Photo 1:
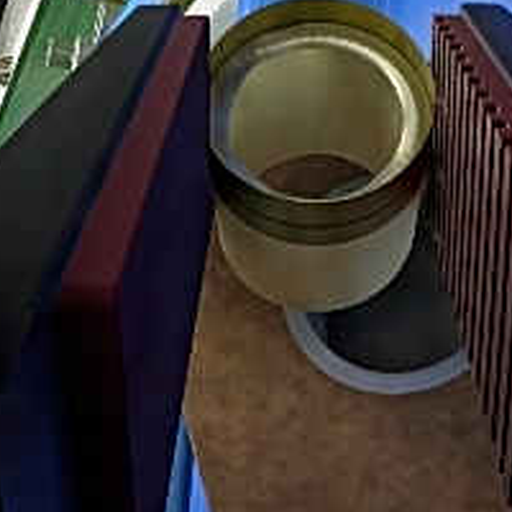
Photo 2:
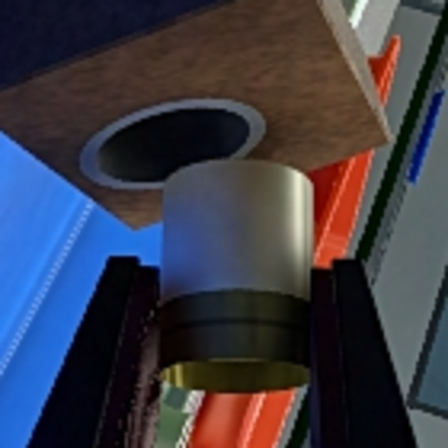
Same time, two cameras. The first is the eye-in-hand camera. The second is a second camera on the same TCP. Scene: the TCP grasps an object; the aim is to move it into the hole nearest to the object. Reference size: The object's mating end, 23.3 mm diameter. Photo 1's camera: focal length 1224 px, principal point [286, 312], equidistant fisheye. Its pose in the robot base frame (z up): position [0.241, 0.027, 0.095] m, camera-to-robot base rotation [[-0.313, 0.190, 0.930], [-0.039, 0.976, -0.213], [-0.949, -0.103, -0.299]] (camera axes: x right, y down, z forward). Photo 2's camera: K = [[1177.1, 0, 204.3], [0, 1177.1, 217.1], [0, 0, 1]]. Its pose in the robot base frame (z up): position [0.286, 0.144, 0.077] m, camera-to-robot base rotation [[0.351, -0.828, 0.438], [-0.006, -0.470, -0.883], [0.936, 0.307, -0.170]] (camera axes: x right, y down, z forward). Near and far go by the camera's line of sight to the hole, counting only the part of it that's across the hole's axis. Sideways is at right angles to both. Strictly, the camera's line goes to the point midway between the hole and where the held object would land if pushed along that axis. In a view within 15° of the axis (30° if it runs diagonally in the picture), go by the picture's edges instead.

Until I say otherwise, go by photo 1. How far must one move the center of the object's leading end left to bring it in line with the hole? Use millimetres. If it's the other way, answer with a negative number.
-5
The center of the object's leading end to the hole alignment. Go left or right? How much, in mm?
5 mm right
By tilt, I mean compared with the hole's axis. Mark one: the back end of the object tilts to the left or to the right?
right
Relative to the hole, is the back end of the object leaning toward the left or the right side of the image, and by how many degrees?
Toward the right side, 12 degrees
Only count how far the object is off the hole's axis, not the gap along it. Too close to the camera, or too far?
Too far.
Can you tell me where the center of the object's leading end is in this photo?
[316, 220]
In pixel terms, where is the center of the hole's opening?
[397, 276]
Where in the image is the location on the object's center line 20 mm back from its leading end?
[316, 142]
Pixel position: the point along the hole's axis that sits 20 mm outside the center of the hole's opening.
[366, 212]
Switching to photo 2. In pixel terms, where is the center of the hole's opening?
[173, 147]
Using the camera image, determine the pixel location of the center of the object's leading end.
[237, 187]
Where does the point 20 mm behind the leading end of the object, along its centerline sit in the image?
[237, 311]
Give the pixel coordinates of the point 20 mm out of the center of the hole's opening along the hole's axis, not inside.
[201, 267]
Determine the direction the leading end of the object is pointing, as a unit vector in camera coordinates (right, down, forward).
[0.01, -0.94, 0.35]
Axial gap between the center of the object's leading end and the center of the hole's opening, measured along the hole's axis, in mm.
7 mm
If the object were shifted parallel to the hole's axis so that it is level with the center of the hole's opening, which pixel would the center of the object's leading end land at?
[228, 150]
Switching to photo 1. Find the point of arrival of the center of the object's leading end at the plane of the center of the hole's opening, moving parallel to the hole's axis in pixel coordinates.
[328, 240]
